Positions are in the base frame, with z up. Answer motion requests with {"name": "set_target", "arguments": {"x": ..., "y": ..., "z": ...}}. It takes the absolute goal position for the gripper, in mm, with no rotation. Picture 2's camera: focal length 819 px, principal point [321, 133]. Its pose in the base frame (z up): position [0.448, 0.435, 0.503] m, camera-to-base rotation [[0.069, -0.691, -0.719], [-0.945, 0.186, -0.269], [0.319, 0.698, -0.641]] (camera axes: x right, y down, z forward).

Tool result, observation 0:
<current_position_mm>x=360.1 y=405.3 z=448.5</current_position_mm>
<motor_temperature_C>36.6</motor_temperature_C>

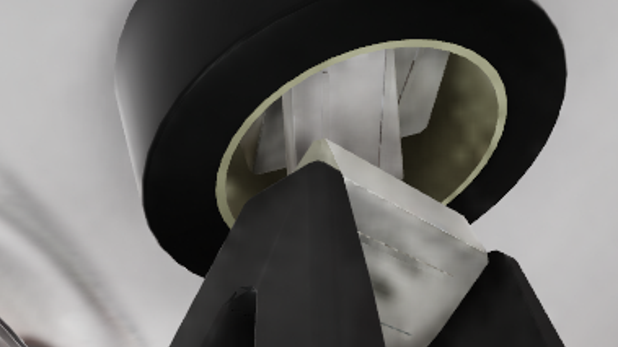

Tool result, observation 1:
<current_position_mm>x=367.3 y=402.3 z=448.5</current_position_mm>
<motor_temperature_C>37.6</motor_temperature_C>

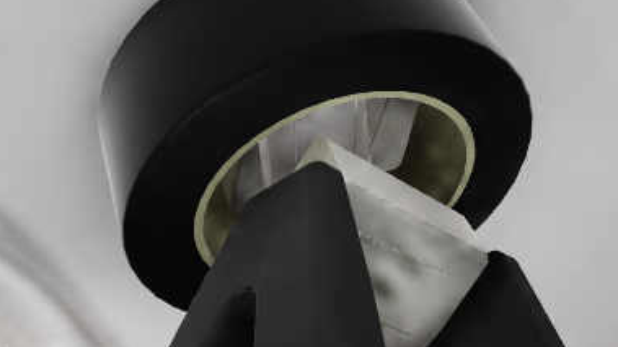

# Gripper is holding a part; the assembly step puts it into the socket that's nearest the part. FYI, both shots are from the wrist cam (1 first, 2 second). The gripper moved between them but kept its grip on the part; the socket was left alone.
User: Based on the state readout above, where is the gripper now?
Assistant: x=367.3 y=402.3 z=448.5
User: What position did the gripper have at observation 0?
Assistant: x=360.1 y=405.3 z=448.5
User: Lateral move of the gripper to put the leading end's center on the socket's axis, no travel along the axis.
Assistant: {"name": "set_target", "arguments": {"x": 366.8, "y": 402.3, "z": 448.5}}
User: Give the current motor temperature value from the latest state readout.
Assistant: 37.6 C
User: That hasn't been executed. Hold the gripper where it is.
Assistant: {"name": "set_target", "arguments": {"x": 367.3, "y": 402.3, "z": 448.5}}
